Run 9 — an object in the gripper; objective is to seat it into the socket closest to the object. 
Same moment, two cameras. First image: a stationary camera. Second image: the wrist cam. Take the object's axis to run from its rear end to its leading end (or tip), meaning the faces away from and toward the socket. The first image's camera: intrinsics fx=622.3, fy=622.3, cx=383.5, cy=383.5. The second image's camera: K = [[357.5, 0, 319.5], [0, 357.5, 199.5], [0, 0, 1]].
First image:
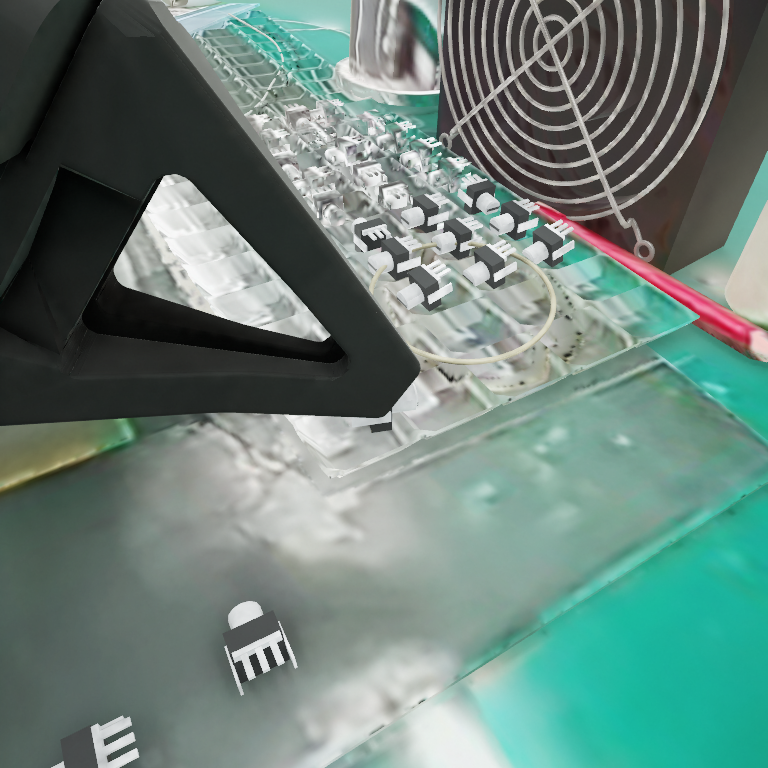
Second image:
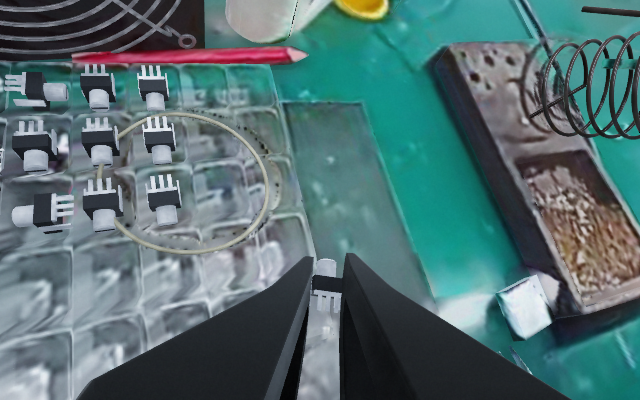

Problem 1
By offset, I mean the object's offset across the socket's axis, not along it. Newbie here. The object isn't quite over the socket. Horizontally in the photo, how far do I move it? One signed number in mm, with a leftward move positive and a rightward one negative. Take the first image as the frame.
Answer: +4.9 mm
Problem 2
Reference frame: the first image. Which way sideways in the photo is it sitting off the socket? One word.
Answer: right
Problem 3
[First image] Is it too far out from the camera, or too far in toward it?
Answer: Too far in toward the camera, 3.8 mm.
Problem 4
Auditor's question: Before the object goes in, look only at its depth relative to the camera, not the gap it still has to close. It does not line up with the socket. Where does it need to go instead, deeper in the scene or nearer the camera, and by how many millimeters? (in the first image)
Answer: Deeper in the scene, 3.8 mm
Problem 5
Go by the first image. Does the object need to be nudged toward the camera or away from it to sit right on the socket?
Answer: Away from it
